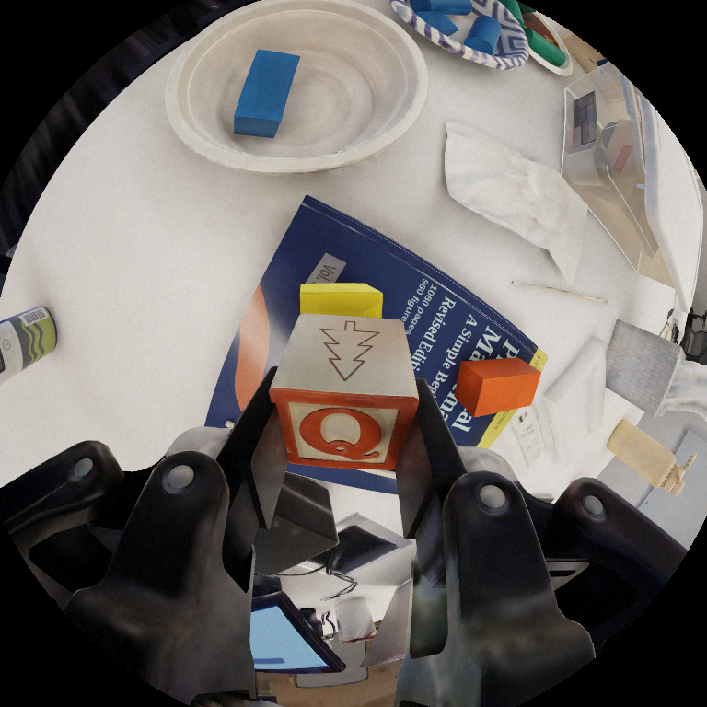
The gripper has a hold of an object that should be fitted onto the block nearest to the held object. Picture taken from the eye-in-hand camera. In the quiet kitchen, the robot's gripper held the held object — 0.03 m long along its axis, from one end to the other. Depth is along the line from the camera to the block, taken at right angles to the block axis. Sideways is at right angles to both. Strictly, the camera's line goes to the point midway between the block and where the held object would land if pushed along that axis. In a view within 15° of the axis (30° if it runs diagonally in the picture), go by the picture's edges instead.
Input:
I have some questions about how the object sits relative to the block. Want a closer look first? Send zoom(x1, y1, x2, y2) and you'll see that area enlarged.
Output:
zoom(250, 210, 490, 450)
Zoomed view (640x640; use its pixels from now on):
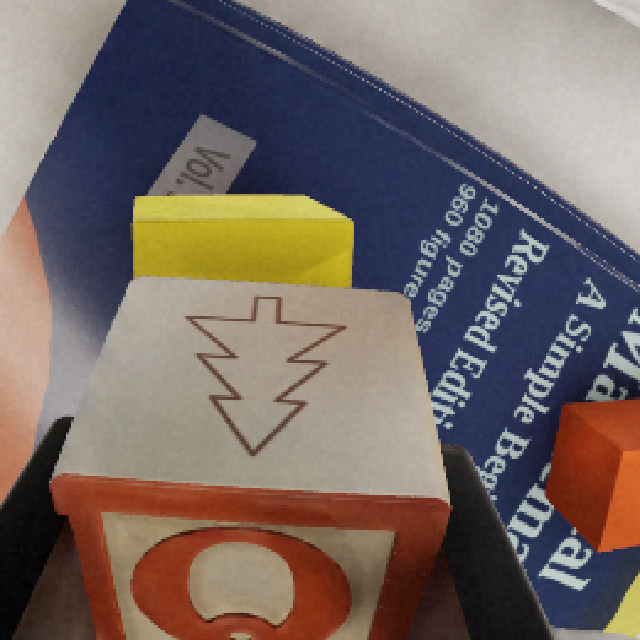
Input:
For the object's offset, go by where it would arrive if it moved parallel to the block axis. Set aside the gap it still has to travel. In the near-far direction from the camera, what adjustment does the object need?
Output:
Move it nearer the camera.
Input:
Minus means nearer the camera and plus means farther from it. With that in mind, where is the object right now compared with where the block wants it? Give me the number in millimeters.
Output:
+2.2 mm
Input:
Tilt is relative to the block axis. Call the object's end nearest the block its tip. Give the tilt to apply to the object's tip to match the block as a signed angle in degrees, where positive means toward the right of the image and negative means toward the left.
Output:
-18°
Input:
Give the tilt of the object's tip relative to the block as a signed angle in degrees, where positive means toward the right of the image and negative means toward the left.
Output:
+18°
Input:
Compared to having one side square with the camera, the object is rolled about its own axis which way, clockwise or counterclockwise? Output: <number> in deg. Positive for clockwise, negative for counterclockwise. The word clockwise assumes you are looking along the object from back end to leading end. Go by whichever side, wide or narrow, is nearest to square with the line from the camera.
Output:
-1
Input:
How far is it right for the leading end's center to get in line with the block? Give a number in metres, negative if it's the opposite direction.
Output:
0.0011
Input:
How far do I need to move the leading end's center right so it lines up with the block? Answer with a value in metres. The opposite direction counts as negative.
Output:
0.0011
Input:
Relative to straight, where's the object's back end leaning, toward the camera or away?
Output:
It's leaning away from the camera.
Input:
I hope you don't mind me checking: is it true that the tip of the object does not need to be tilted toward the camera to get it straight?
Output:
Yes
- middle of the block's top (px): (244, 331)
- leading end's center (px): (263, 391)
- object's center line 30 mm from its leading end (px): (246, 606)
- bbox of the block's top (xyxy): [131, 219, 356, 439]
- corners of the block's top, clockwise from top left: (131, 220), (356, 219), (344, 428), (139, 439)
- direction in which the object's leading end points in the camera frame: [0.04, -0.60, 0.80]
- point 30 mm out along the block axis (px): (290, 421)
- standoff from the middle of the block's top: 0.0158 m
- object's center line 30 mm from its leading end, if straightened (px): (328, 531)
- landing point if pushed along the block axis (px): (243, 348)
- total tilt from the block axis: 20 degrees
